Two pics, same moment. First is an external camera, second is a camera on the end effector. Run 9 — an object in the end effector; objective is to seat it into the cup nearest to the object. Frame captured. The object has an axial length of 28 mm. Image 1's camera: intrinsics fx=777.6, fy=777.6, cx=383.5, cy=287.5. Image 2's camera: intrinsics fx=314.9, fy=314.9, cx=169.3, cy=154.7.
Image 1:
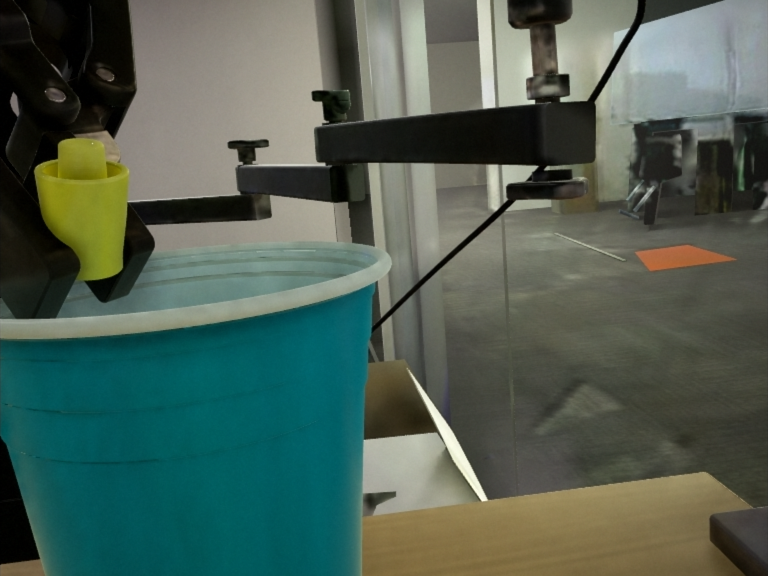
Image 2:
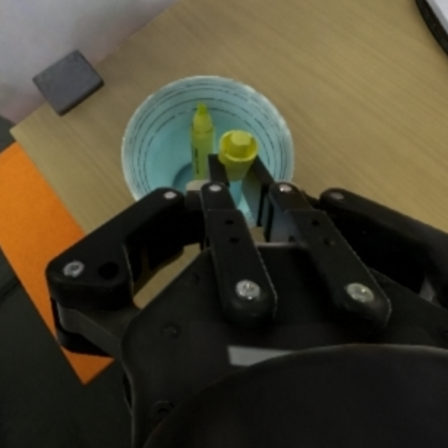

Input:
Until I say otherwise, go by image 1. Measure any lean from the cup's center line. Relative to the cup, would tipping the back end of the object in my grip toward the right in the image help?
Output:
No

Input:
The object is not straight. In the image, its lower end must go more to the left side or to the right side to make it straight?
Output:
right

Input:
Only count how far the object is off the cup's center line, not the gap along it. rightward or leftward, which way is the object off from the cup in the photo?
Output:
leftward

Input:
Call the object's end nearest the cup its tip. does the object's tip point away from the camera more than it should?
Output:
yes
